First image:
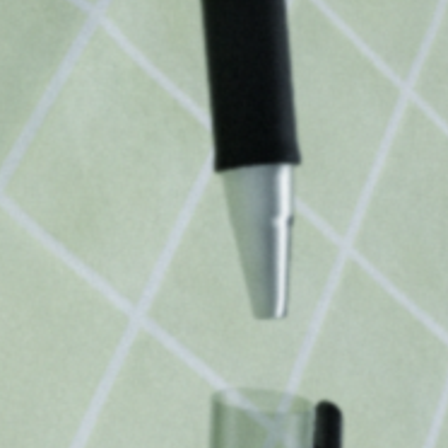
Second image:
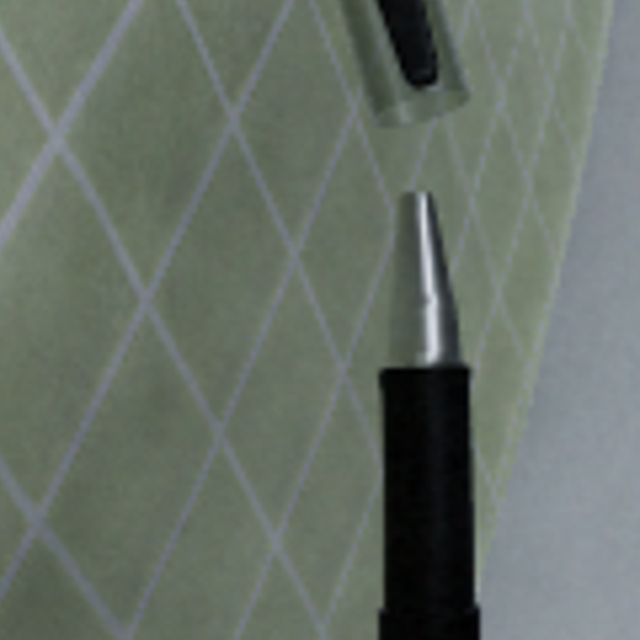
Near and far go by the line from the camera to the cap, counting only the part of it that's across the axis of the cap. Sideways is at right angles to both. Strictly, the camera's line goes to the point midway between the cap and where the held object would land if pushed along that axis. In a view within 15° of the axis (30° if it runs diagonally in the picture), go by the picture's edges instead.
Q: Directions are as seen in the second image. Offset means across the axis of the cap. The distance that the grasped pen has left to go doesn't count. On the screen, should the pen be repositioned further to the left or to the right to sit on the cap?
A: It should be repositioned further to the right.
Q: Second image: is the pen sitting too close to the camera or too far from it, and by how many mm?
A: too close to the camera, 1.9 mm
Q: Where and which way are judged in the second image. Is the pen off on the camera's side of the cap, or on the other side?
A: the camera's side
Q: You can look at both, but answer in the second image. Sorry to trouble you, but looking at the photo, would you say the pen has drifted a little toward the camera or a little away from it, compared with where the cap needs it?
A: toward
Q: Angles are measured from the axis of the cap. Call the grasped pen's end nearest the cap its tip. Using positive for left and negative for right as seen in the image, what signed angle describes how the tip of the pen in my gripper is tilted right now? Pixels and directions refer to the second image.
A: -11°
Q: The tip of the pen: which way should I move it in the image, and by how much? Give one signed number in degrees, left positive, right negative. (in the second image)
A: 11°
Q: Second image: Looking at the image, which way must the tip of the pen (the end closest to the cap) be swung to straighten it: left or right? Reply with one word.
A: left
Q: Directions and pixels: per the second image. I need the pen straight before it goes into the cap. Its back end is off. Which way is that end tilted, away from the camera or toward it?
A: Away from the camera.
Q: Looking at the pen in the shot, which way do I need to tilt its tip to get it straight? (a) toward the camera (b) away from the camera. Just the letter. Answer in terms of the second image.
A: b
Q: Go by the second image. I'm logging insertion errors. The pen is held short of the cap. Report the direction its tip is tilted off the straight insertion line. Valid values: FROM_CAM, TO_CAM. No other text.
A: TO_CAM
